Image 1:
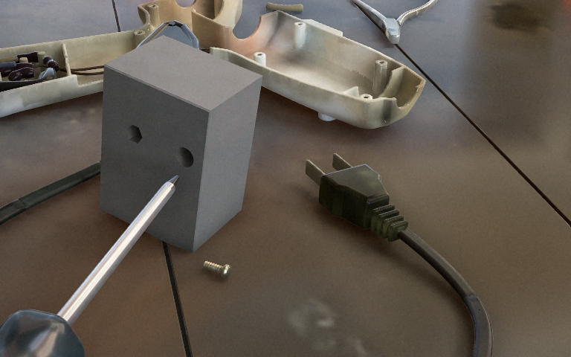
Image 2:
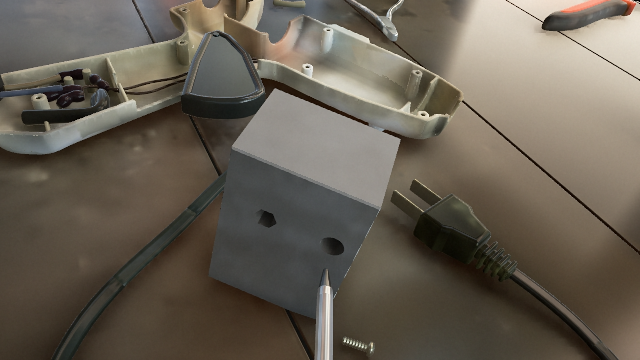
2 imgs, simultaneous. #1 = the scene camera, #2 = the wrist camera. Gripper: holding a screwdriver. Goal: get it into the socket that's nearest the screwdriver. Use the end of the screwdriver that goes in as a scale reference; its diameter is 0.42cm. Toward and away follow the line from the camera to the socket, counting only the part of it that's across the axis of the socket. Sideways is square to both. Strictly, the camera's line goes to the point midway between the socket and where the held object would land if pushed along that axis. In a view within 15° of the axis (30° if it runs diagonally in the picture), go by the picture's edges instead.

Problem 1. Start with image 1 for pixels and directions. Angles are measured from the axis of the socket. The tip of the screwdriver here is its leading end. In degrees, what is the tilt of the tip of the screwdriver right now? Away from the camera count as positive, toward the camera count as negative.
+13°

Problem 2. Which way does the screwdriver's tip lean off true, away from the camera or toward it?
Away

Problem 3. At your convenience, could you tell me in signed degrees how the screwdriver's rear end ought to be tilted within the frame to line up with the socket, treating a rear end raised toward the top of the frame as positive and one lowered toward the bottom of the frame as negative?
+9°

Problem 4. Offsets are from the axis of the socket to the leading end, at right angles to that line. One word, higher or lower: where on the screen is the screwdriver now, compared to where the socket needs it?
lower

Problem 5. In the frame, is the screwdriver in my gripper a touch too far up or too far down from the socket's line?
down

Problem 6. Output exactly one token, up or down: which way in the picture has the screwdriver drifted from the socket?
down

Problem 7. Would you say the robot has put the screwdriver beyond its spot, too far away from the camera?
Yes

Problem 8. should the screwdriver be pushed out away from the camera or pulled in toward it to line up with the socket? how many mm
pulled in toward the camera, 3 mm

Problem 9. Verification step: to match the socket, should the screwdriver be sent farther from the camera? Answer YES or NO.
NO
